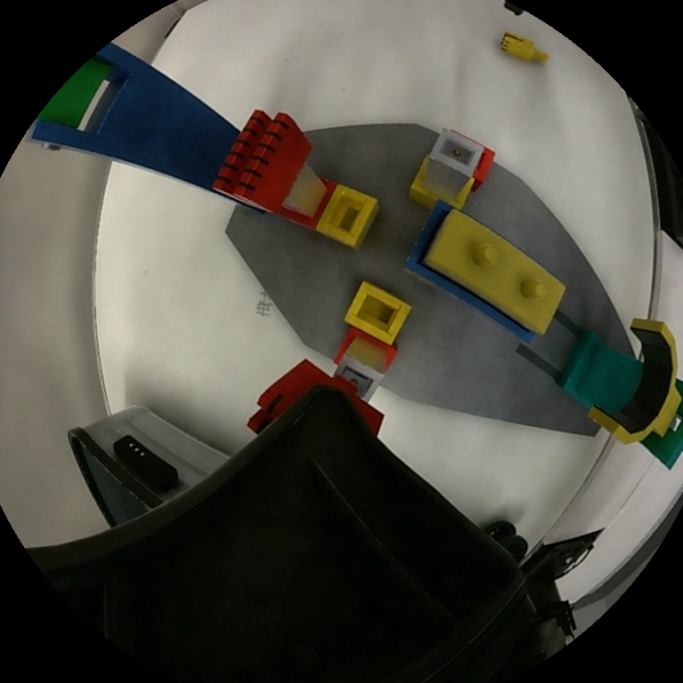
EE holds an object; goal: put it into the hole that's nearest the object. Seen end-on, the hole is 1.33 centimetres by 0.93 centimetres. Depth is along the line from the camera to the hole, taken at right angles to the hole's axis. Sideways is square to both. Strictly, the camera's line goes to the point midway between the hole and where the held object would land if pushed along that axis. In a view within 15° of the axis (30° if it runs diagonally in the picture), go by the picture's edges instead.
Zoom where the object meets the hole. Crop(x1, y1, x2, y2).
crop(300, 330, 400, 430)
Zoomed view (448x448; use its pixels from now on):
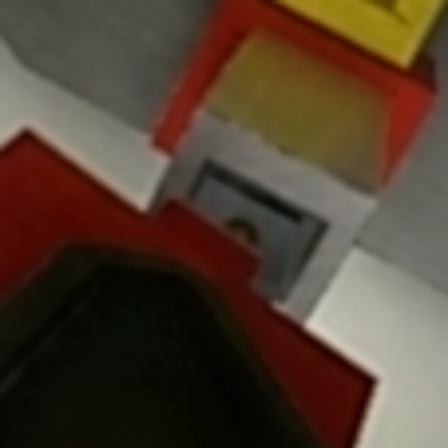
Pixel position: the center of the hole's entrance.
(245, 232)
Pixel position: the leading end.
(211, 237)
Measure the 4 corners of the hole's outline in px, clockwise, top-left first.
(208, 162), (325, 225), (281, 300), (167, 239)
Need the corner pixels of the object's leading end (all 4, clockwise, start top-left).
(178, 187), (269, 252), (243, 285), (154, 222)
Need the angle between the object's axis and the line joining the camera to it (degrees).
31 degrees
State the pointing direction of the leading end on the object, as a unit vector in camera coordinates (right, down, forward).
[0.31, -0.28, 0.91]
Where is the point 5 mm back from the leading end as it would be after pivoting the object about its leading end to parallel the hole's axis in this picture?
(202, 254)
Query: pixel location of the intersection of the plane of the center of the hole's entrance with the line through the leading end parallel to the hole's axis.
(213, 232)
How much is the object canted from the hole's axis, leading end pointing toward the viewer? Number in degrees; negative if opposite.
+7
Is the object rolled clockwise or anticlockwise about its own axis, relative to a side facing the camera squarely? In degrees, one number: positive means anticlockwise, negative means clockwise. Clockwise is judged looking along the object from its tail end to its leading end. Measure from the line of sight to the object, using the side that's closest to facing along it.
-1
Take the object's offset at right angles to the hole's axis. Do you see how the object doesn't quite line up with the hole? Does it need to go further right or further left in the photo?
It needs to go further right.
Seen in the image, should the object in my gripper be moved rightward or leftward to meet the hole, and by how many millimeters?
Rightward, 3.2 mm
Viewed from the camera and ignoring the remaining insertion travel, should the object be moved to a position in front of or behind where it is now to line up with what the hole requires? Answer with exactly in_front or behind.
in_front
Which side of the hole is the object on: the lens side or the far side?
the far side
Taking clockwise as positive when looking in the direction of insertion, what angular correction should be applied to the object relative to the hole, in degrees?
-6°
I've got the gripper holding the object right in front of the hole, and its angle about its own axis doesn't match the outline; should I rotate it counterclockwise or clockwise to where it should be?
Rotate it 6° counterclockwise.
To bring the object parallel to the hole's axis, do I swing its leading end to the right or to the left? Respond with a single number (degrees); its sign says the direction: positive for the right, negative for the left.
-5
